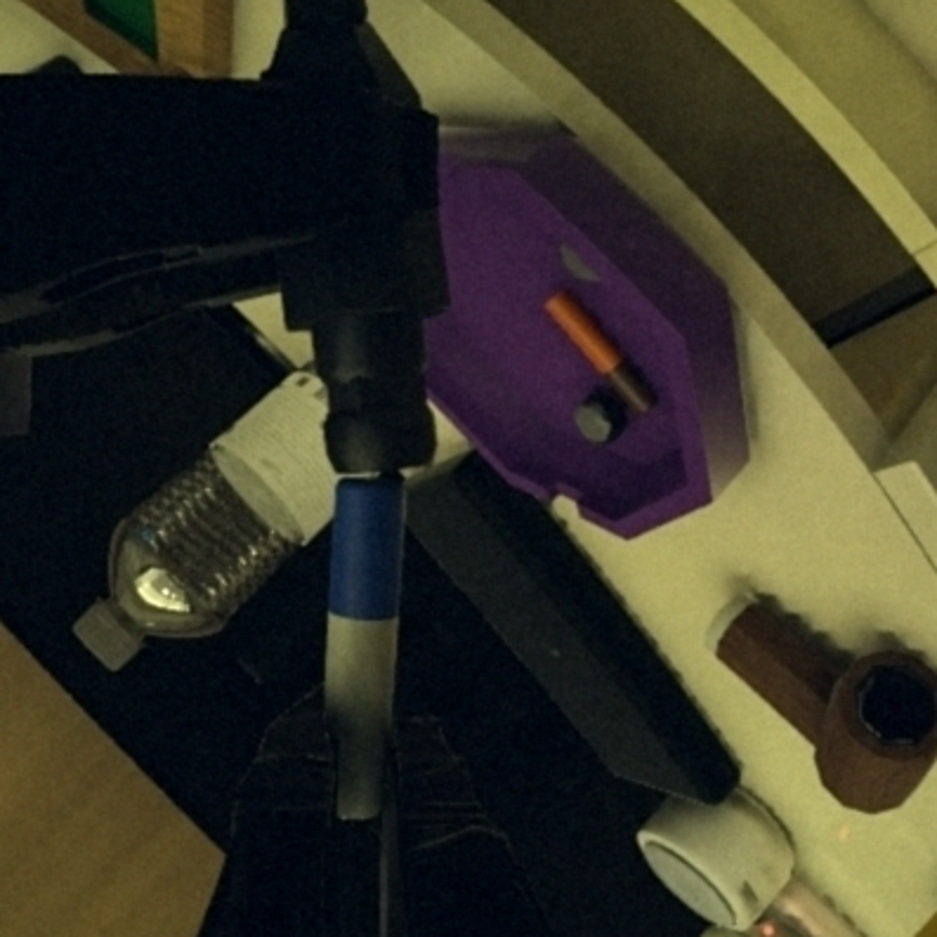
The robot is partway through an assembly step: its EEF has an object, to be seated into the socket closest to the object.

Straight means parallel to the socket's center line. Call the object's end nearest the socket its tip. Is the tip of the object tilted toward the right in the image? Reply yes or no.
yes
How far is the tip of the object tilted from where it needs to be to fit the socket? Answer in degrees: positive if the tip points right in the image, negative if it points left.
+10°
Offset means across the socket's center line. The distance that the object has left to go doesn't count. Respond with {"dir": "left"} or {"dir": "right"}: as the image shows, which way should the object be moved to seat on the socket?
{"dir": "right"}
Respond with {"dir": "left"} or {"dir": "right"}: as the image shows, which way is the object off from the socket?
{"dir": "left"}
